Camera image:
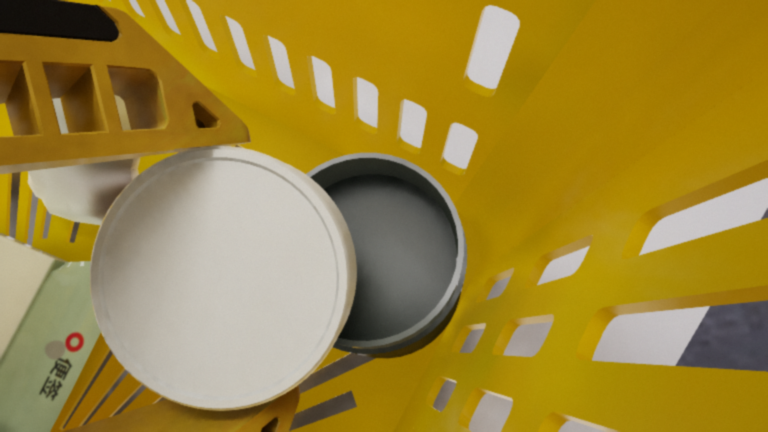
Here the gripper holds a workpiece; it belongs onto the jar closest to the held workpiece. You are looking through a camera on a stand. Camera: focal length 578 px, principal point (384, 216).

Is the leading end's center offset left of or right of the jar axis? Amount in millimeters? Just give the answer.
27.7 mm left
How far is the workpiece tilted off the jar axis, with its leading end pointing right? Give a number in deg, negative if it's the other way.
-3
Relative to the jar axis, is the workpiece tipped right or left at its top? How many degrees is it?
3° right
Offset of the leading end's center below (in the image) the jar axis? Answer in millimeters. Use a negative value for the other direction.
7.6
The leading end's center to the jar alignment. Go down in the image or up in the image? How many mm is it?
7.6 mm up
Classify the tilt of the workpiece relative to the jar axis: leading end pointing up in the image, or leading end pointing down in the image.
up
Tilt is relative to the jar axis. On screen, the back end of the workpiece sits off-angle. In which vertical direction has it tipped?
Down
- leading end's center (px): (238, 271)
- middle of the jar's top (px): (363, 245)
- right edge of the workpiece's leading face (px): (356, 269)
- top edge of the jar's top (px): (364, 151)
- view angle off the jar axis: 14°
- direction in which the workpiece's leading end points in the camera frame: [0.04, 0.00, 1.00]
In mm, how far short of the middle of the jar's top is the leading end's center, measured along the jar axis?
Can't tell exactly from nearly end-on: about 6 to 21 mm. A look from the side would settle it.
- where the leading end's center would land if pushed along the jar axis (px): (251, 278)
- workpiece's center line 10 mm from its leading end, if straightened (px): (223, 263)
